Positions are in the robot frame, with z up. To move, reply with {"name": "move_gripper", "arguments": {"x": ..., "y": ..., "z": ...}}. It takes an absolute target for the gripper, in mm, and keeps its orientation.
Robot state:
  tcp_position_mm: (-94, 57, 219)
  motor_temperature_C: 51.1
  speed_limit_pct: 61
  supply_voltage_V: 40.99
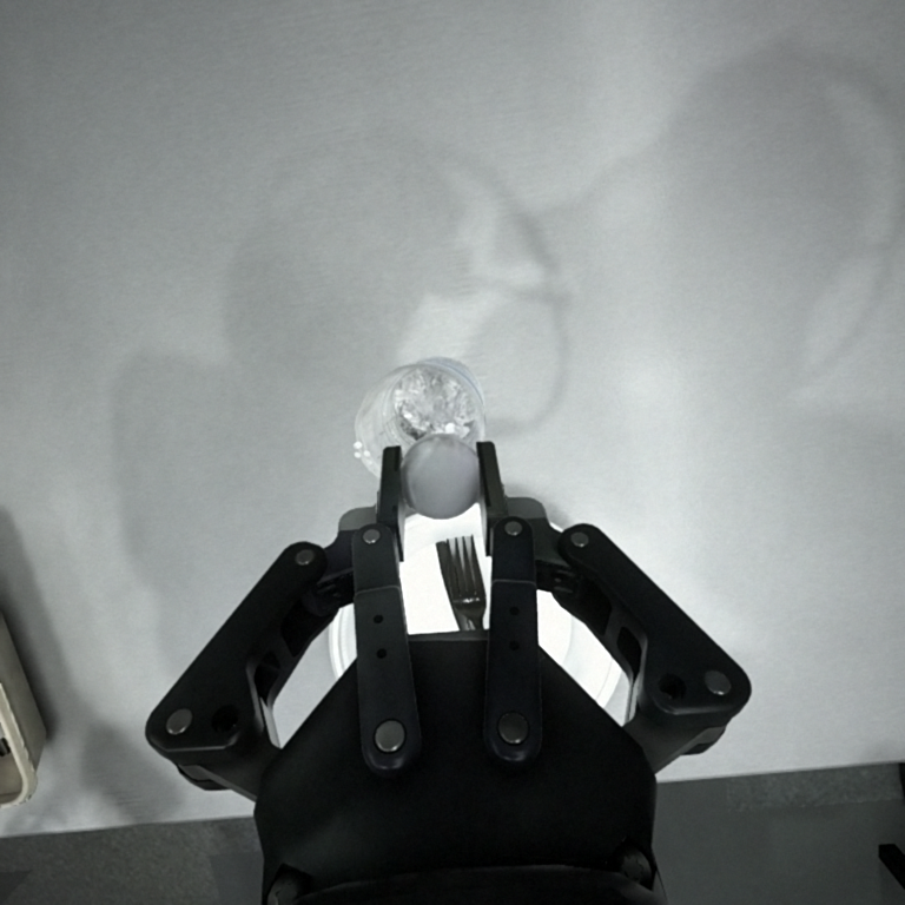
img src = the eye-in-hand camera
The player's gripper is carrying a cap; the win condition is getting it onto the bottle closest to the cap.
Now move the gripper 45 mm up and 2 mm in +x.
{"name": "move_gripper", "arguments": {"x": -92, "y": 57, "z": 264}}
